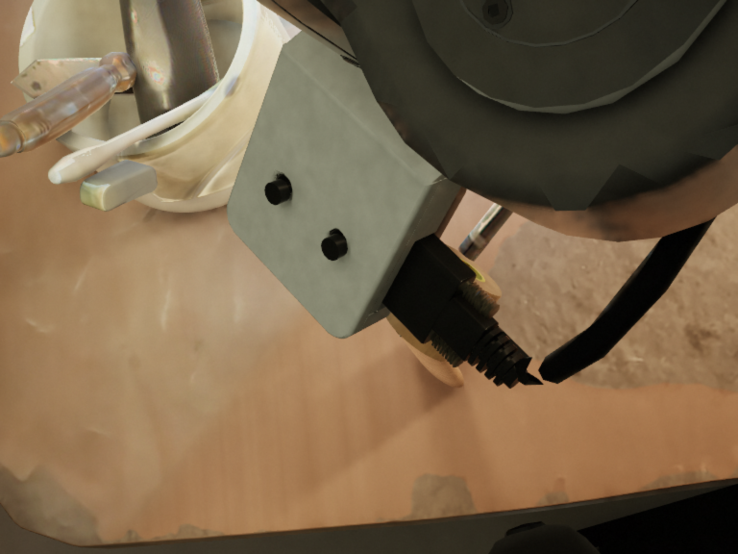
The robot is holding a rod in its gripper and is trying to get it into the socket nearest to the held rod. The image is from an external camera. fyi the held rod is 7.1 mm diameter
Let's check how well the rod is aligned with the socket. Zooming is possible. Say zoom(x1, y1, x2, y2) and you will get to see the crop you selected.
zoom(410, 190, 510, 290)
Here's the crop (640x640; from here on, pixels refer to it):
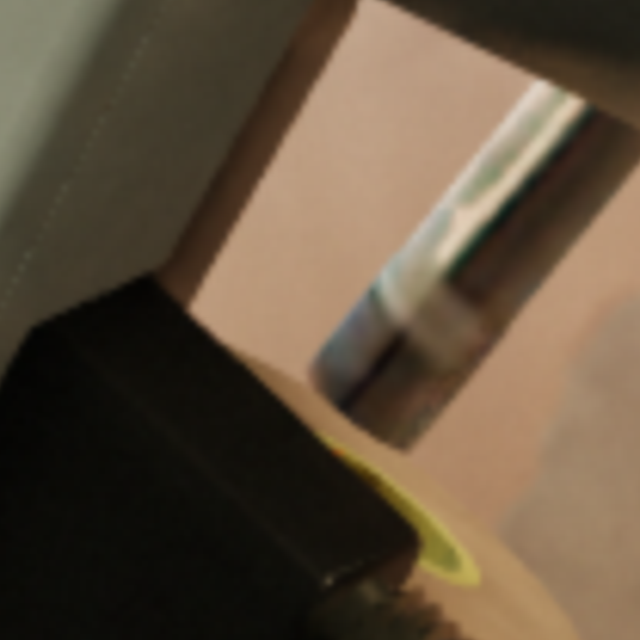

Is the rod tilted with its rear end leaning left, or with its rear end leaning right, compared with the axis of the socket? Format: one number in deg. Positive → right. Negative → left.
0

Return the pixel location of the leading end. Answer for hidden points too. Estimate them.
(359, 408)

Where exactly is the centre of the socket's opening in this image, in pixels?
(378, 502)

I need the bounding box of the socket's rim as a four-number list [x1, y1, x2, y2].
[295, 435, 461, 571]

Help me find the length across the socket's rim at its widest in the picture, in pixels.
210 px

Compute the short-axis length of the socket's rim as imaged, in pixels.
44 px

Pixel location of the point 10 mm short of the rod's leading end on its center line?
(476, 262)

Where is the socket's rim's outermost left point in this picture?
(296, 437)

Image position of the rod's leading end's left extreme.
(305, 365)

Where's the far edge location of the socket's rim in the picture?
(391, 485)

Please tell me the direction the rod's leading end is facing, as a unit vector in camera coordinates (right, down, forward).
[-0.58, 0.75, 0.31]

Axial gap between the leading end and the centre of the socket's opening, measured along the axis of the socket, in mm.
3.7 mm

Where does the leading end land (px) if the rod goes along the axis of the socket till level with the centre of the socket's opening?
(315, 462)
